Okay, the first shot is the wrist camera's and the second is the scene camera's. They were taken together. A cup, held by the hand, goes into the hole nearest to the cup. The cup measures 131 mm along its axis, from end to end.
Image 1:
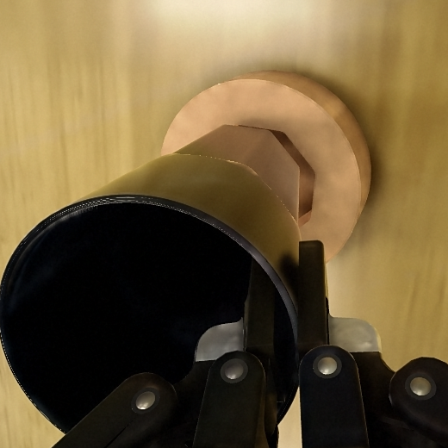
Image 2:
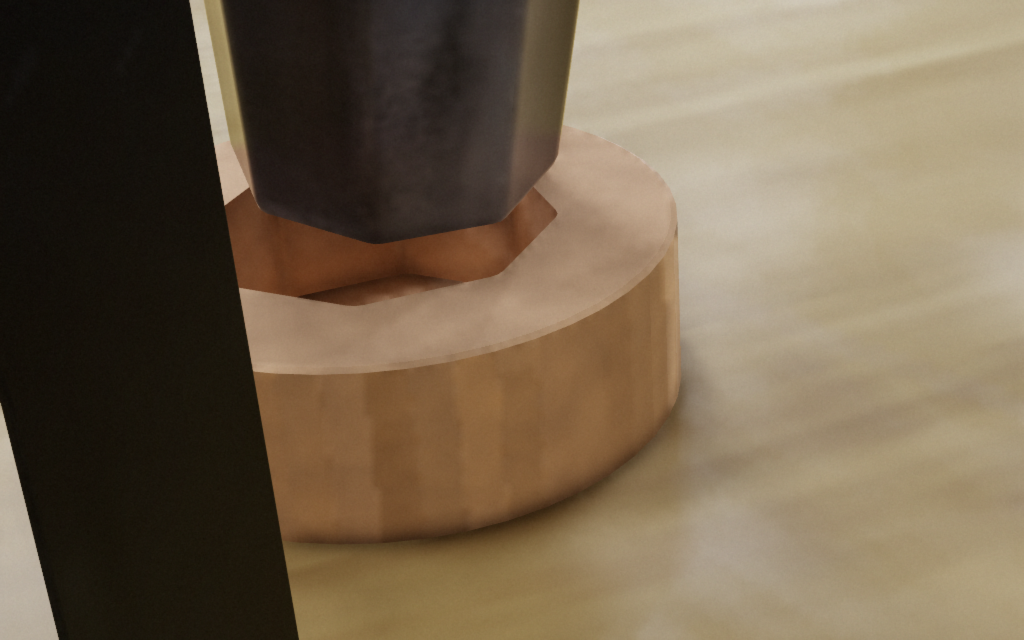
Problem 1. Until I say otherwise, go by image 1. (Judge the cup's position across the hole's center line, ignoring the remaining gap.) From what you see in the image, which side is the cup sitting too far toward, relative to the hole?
The left

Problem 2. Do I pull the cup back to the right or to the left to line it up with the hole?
right

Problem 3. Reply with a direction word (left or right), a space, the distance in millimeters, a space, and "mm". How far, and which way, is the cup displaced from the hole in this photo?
left 2.9 mm

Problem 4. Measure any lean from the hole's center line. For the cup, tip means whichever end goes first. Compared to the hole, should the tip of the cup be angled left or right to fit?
Right.

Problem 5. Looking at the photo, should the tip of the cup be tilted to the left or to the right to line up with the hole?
To the right.

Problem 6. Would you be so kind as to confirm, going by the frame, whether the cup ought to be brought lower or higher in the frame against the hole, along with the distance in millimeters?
Lower, 5.3 mm

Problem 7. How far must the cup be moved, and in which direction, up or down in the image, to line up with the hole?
5.3 mm down
